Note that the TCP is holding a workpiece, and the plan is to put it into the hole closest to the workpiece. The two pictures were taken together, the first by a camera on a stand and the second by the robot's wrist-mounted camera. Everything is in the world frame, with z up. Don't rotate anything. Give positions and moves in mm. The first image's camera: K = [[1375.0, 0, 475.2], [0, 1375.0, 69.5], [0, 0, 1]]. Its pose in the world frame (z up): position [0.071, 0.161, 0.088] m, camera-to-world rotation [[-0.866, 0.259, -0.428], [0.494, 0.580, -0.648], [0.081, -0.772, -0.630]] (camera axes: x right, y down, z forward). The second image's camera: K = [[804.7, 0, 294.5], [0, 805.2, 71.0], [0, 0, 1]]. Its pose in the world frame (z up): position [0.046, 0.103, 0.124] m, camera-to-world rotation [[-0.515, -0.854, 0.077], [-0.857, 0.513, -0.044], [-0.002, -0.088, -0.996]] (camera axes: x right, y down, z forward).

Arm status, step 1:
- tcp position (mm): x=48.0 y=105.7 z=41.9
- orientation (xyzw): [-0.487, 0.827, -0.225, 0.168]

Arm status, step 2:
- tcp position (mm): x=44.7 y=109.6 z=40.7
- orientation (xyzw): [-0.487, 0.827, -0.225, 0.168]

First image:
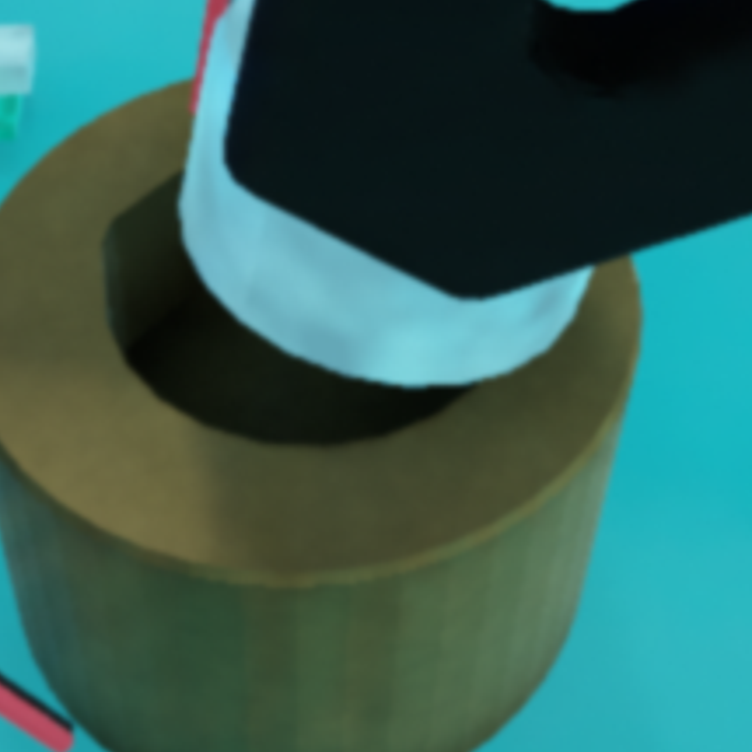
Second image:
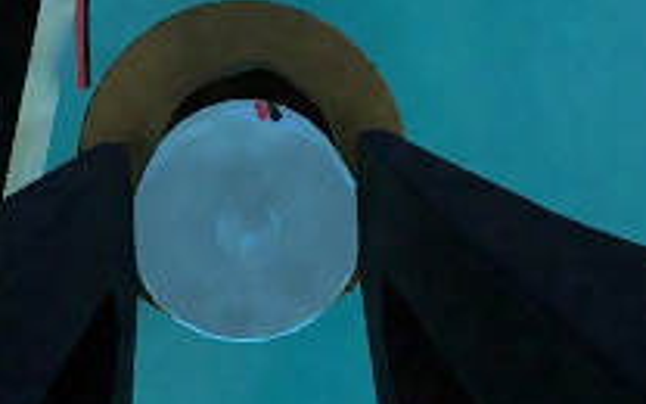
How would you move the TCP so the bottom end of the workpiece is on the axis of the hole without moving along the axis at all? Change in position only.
x=4.1 y=-1.7 z=0.0
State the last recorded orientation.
[-0.487, 0.827, -0.225, 0.168]
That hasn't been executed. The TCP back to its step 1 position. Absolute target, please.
x=48.0 y=105.7 z=41.9
